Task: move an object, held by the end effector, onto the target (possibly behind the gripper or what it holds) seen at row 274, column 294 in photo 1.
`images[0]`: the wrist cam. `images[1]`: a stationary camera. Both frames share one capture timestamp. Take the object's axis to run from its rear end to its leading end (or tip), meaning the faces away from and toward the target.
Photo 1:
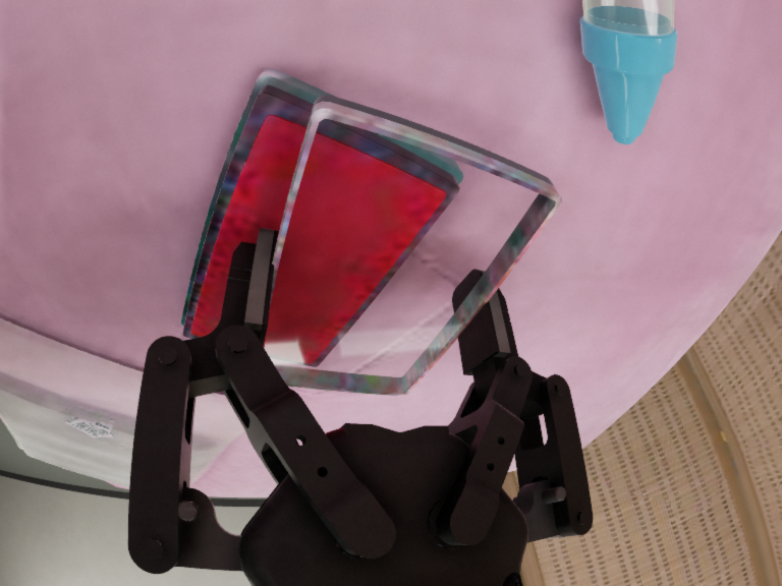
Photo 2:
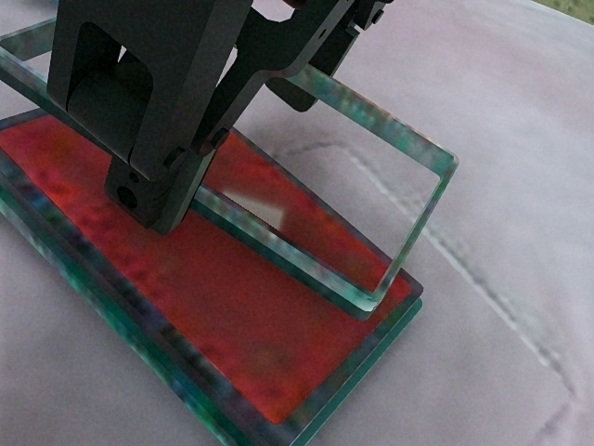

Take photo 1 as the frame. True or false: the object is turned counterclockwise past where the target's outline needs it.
True

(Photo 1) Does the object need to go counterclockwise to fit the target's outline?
No

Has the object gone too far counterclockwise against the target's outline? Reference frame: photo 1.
Yes

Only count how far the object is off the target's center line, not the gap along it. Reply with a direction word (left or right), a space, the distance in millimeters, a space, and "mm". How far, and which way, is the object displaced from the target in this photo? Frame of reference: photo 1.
right 30 mm

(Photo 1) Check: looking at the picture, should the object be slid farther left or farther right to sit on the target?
Farther left
